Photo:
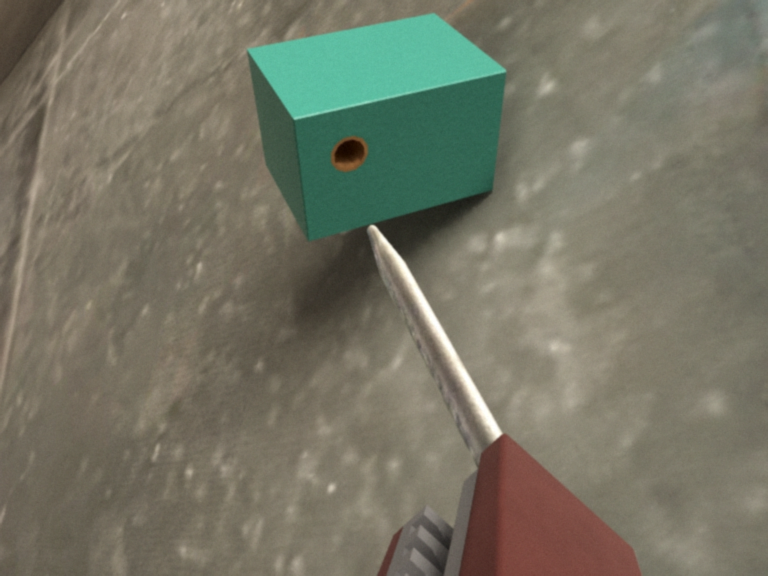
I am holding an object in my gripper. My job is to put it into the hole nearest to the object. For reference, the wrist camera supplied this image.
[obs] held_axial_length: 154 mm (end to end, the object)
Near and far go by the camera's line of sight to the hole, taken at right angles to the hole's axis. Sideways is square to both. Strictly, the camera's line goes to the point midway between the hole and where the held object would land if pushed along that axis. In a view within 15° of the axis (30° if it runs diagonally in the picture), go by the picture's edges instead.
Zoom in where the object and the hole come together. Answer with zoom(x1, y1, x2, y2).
zoom(210, 110, 450, 350)
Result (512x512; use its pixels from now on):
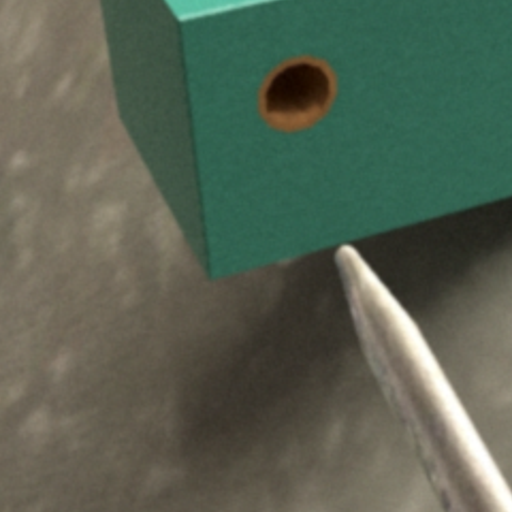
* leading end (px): (345, 254)
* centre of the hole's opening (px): (297, 94)
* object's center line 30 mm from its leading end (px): (451, 451)
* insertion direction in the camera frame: [-0.40, -0.63, 0.67]
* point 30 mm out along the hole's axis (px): (412, 252)
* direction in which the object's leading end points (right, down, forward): [-0.29, -0.59, 0.76]
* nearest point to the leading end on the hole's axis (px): (399, 234)
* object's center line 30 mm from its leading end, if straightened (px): (488, 466)
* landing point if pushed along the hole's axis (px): (248, 111)

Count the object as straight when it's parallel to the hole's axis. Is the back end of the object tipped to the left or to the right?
left

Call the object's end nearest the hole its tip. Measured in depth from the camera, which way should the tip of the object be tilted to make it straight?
Toward the camera

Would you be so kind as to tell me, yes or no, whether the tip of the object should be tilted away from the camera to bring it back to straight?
No
